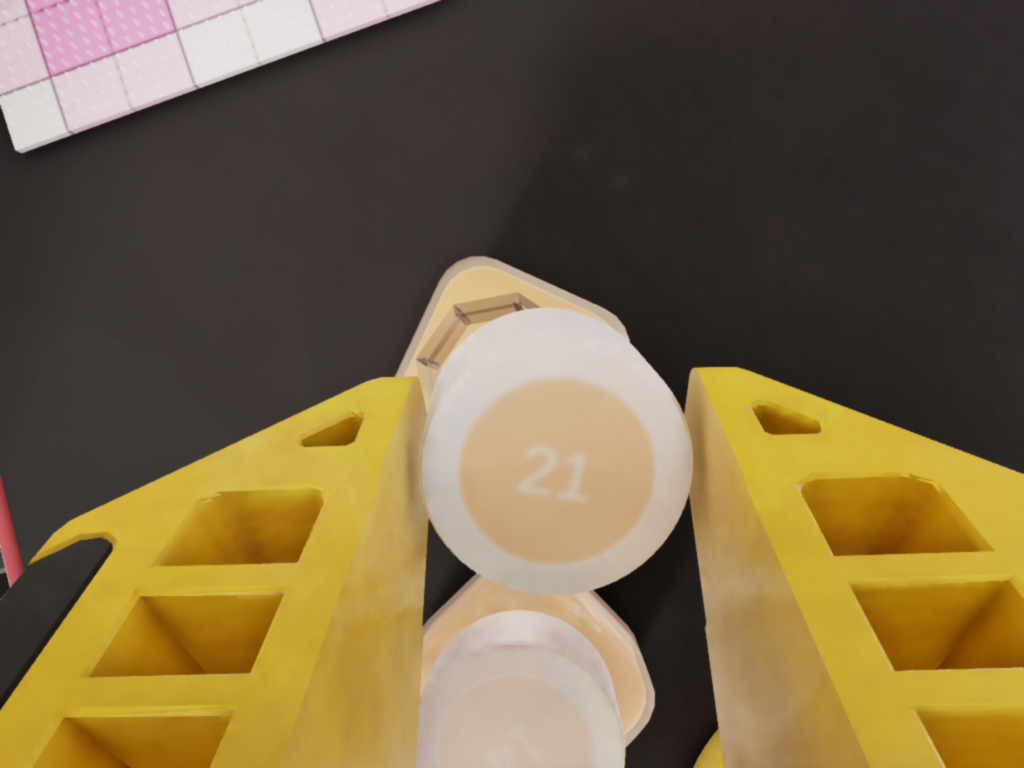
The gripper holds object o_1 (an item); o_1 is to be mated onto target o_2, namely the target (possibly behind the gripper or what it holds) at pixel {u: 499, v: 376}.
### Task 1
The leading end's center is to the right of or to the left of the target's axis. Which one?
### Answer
right

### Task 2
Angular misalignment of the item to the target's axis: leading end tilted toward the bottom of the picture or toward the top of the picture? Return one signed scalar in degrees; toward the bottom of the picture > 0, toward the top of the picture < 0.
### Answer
-15.3

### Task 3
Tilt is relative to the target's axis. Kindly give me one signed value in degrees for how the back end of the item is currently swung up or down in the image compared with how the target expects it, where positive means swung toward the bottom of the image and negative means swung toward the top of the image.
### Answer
+15.3°

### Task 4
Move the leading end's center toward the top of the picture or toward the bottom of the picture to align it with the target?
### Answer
up

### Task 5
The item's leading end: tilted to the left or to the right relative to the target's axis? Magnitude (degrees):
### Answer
4.2 degrees left
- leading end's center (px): (544, 421)
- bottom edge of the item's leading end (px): (542, 529)
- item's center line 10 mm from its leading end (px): (550, 446)
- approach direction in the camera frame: [0.05, 0.03, 1.00]

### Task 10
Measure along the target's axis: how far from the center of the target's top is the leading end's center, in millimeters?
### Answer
Hard to tell when looking along the axis: roughly 0 to 13 mm. A look from the side would help.
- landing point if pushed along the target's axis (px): (545, 421)
